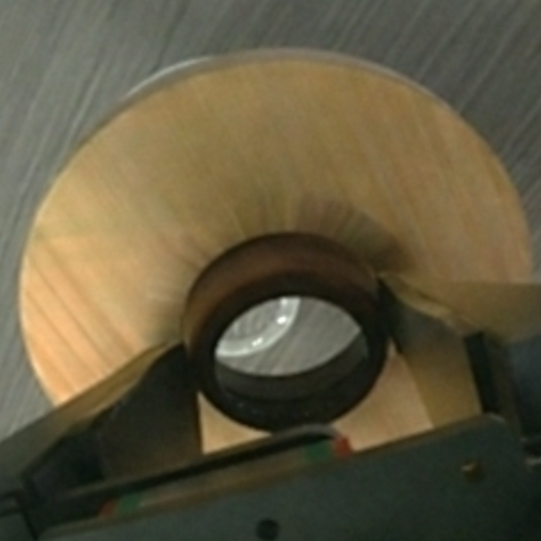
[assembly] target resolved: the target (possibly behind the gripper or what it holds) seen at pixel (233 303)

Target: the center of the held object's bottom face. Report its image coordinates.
[278, 296]

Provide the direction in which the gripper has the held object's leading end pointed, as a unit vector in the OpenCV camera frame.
[-0.10, -0.56, 0.82]

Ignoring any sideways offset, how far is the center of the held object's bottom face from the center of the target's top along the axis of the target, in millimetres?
9 mm

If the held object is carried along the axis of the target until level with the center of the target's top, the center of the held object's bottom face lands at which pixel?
[275, 279]

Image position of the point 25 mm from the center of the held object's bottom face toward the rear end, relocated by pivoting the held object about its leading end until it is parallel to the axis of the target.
[290, 354]

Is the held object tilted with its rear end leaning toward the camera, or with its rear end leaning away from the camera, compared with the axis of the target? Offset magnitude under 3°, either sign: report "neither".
neither

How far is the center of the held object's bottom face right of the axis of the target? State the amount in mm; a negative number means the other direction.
11

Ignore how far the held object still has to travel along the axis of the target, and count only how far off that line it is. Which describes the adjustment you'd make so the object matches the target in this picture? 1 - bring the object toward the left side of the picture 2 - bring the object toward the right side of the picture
1

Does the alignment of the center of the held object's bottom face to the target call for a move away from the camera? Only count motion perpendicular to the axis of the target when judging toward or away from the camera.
yes

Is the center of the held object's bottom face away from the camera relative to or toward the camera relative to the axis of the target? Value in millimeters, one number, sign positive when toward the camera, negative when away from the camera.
5

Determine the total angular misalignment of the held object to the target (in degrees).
1.6°
